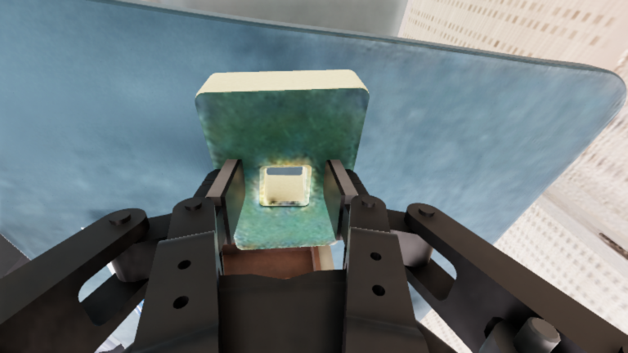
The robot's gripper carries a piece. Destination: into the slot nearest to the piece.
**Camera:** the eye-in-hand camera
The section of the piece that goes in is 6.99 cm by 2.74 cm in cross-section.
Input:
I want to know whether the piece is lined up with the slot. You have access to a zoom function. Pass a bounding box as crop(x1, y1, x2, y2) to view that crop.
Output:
crop(140, 20, 470, 350)
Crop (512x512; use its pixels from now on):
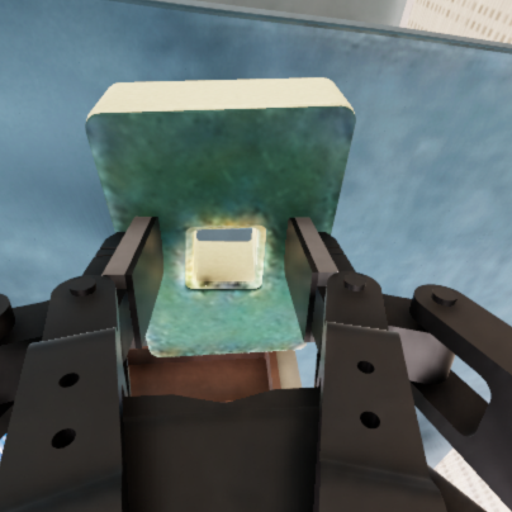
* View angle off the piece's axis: 38°
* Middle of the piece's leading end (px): x=229, y=330
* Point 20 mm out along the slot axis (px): x=192, y=347
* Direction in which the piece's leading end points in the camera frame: [-0.05, 0.78, 0.63]
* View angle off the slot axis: 32°
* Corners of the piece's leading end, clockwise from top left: x=161, y=310, x=293, y=305, x=302, y=351, x=153, y=358
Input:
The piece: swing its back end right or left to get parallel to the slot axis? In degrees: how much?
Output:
Right, 1°
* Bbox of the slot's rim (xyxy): [107, 342, 274, 409]
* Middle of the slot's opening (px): x=195, y=372
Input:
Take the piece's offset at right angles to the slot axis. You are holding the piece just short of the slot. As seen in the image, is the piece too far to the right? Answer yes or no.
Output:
Yes
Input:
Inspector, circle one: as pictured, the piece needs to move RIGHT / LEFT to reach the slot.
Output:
Left
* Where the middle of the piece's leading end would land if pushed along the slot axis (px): x=229, y=351
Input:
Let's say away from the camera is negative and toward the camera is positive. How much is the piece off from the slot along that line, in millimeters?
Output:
-10.1 mm
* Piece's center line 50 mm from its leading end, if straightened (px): x=229, y=249
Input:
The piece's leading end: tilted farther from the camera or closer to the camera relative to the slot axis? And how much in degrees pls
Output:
0°
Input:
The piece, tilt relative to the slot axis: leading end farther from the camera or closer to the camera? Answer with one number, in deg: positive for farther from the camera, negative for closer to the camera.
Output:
0
